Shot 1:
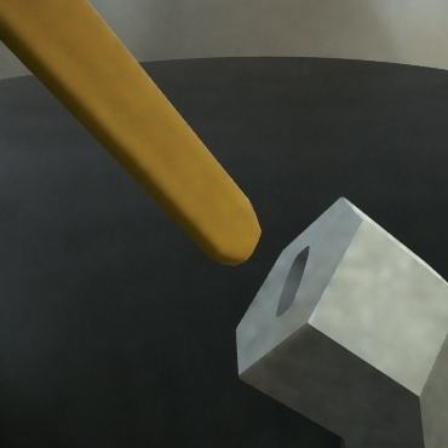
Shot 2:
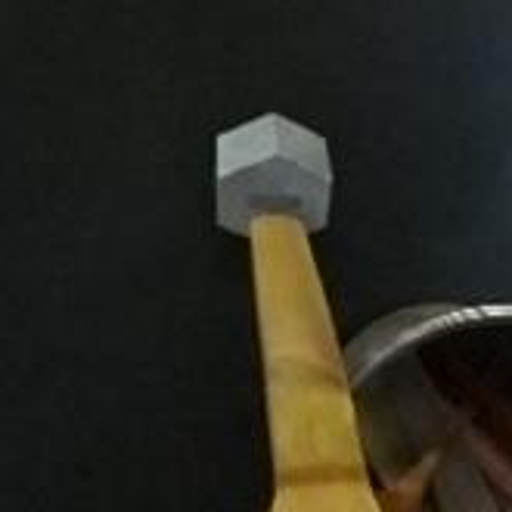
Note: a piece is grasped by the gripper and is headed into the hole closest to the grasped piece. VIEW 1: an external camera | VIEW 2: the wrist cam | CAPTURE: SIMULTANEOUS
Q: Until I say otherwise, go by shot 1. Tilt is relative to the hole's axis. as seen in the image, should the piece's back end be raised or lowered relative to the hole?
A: it should be lowered.
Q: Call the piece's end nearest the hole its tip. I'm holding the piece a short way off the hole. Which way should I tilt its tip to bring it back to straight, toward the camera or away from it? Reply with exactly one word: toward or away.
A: toward
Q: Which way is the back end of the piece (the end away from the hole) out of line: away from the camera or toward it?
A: Toward it
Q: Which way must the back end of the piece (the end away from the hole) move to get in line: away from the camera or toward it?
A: Away from the camera
